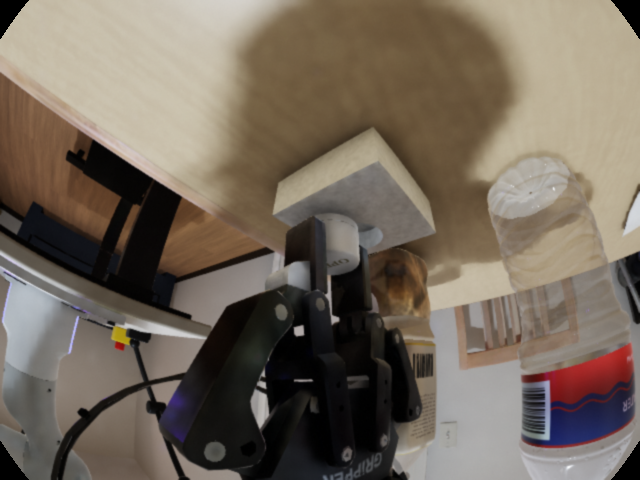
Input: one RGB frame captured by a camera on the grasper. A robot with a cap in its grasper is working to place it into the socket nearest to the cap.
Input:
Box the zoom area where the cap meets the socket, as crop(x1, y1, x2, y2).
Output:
crop(250, 130, 430, 310)
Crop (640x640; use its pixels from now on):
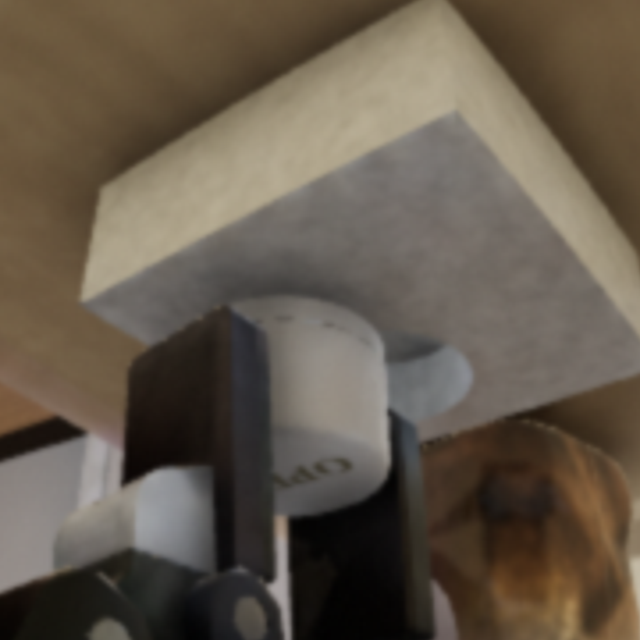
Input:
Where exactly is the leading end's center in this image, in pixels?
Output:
(281, 355)
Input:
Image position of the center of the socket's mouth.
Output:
(377, 382)
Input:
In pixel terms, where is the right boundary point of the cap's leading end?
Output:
(382, 351)
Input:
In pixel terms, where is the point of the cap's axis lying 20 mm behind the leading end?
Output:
(284, 472)
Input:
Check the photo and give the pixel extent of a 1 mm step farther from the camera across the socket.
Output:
3.0
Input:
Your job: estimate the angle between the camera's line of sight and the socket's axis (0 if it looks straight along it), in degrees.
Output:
60°
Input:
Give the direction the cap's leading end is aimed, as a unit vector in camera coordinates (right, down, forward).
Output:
[0.00, -0.85, 0.52]
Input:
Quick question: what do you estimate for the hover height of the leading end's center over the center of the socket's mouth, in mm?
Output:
3 mm
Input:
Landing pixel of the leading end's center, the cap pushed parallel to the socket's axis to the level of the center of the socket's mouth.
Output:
(282, 339)
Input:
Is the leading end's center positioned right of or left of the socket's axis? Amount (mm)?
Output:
left, 15 mm
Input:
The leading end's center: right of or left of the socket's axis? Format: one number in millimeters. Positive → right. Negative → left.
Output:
-15
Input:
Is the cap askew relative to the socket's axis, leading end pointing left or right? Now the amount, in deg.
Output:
left, 3°
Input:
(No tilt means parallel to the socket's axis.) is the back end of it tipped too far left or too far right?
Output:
right
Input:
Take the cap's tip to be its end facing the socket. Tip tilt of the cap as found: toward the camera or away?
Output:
As found, the tip is tilted 2° away from the camera.
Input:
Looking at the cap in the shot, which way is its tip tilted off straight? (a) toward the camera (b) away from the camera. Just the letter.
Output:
b
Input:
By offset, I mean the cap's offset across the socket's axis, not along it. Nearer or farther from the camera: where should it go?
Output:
farther
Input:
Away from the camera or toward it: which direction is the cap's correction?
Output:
Away from the camera.
